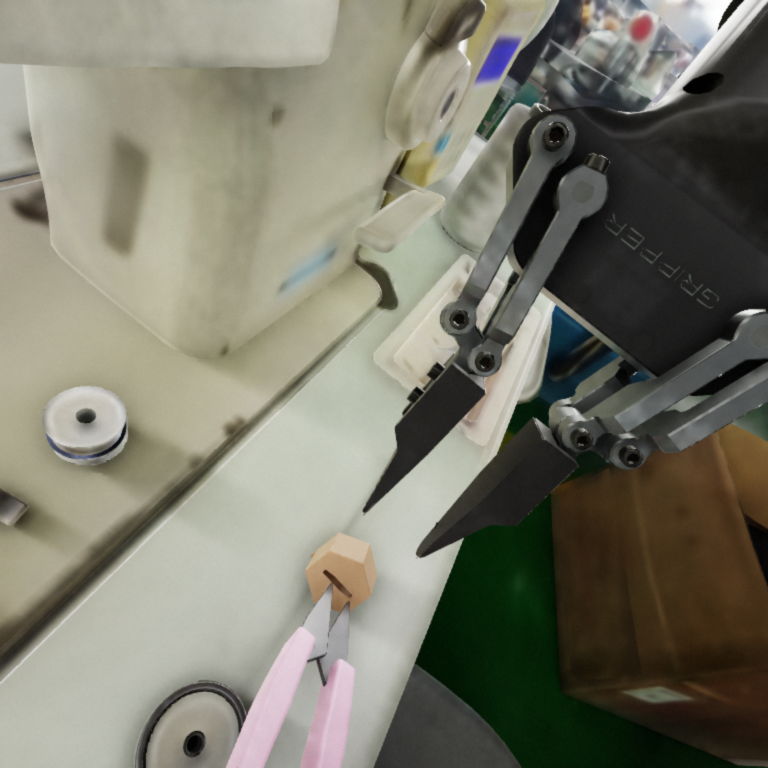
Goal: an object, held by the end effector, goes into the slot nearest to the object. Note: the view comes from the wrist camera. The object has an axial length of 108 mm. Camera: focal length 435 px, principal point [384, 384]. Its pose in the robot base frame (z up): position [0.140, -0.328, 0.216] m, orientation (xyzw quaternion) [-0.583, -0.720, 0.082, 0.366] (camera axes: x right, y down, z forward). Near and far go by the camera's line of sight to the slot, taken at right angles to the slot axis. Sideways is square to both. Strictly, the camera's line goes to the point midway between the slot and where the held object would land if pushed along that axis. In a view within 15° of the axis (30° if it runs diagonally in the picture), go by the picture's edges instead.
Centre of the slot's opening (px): [337, 583]
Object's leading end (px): [340, 592]
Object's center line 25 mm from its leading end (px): [325, 637]
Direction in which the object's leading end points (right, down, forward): [0.08, -0.09, 0.99]
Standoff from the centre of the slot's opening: 0.0032 m
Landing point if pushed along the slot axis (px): [342, 587]
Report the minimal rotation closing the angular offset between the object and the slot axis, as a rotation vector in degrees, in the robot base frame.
[3, 6, 0]
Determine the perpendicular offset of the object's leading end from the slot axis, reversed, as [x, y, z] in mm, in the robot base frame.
[-1.1, -2.1, 0.0]
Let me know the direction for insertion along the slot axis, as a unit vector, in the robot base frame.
[-0.75, 0.39, -0.54]
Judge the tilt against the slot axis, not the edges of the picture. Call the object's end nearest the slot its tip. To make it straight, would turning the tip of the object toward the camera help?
Yes
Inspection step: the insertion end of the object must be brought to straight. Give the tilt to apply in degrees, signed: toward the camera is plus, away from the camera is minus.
6.4°
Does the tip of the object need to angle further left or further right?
Further right
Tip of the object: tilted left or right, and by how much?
Left by 2.3°
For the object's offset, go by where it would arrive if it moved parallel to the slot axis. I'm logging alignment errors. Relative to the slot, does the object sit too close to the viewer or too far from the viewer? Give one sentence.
It sits too far from the viewer.
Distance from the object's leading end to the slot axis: 0.0023 m
